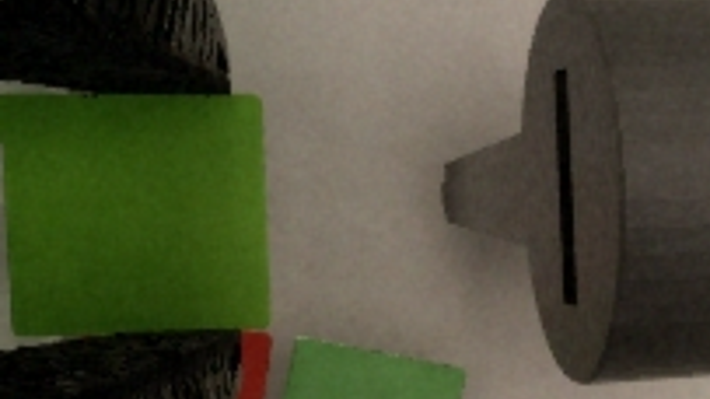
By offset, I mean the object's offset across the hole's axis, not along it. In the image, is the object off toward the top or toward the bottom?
Bottom
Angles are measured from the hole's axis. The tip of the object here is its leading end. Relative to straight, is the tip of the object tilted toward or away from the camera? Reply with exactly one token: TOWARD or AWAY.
TOWARD
